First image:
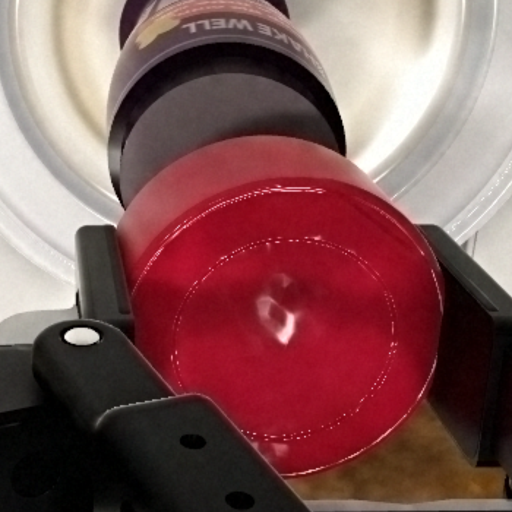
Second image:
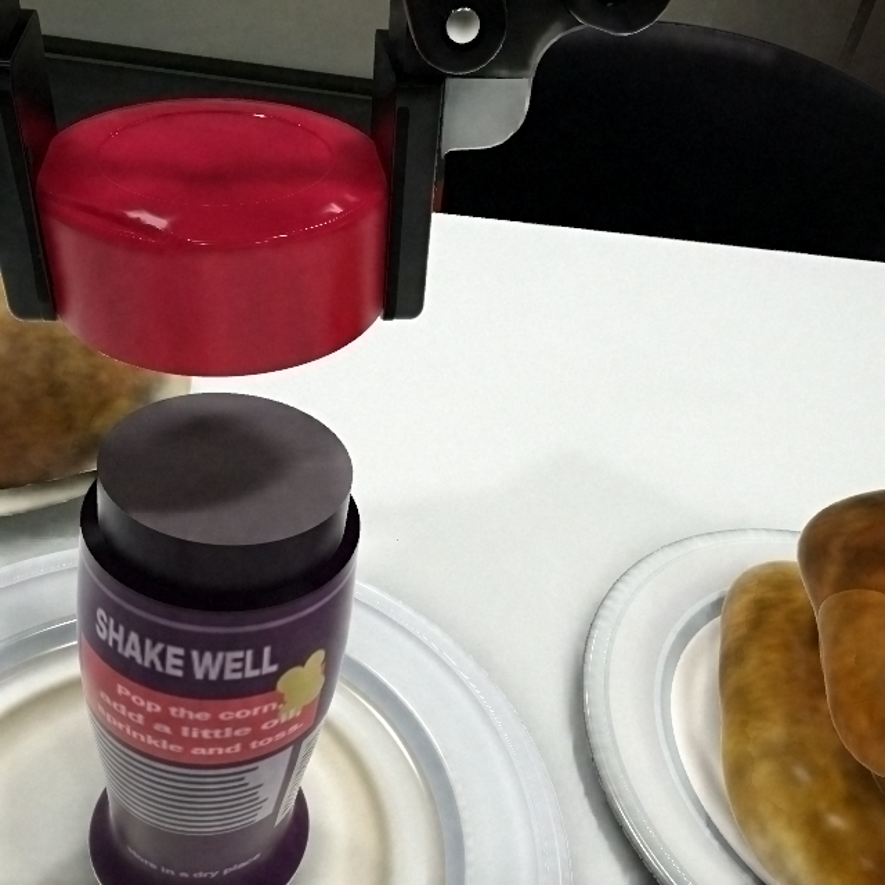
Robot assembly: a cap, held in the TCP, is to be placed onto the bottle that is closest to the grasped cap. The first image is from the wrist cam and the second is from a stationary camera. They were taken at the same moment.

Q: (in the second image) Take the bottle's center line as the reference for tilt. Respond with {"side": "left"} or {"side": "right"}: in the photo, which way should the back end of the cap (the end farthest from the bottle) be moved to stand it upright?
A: {"side": "right"}
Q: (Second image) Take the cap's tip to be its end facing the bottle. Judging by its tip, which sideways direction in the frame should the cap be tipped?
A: Left
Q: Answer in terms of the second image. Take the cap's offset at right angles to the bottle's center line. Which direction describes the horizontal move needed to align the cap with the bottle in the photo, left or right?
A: Right
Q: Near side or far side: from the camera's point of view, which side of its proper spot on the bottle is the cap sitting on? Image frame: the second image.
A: Far side
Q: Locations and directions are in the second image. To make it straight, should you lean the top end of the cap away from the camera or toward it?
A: away
